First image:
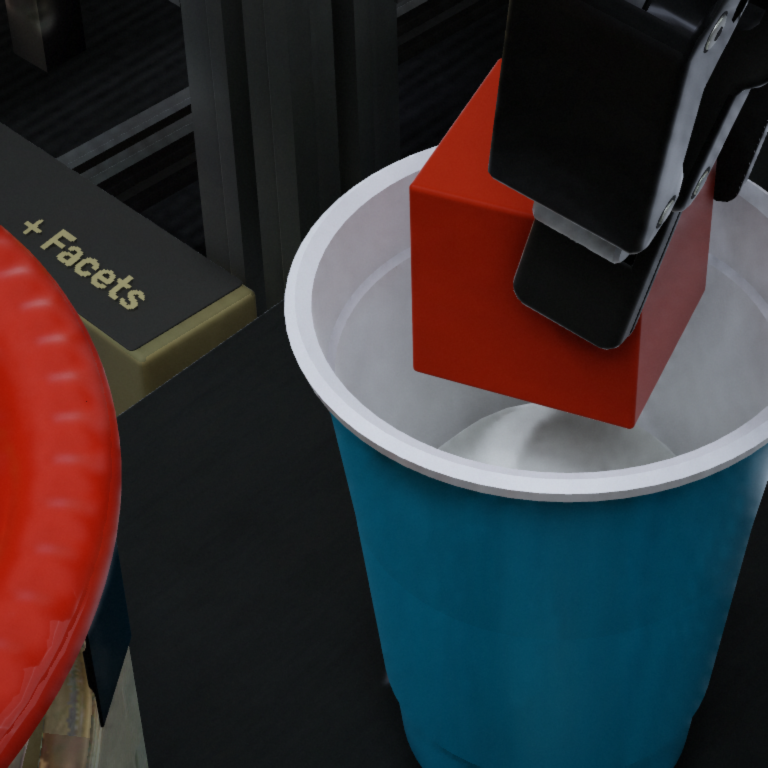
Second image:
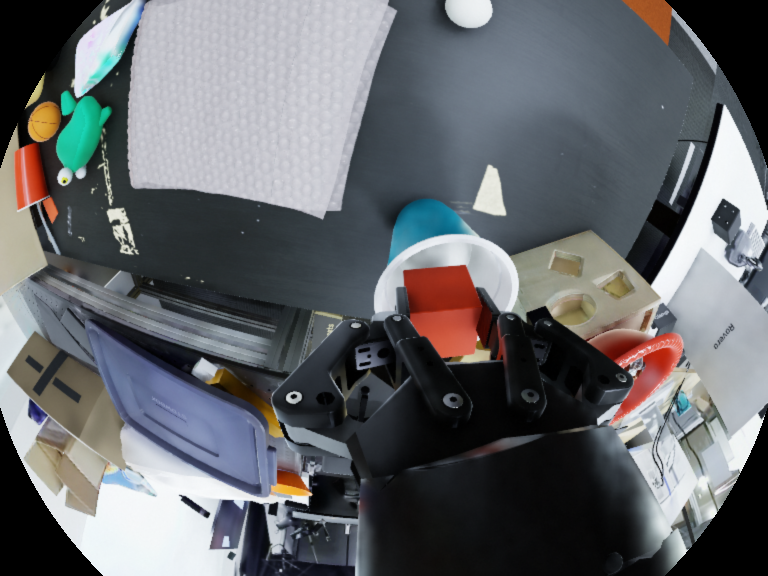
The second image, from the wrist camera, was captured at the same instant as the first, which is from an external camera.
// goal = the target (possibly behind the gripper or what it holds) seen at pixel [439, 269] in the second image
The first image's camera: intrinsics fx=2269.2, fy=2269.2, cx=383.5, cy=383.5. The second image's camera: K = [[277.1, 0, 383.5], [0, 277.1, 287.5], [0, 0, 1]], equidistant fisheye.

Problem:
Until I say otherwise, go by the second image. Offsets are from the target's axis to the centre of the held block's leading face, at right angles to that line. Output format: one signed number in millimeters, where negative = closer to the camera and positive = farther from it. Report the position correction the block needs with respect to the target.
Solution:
-1
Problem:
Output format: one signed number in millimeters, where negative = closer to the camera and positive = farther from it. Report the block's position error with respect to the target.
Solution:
1
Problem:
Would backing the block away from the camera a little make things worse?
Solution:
Yes
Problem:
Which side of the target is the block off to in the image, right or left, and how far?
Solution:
Left, 8 mm
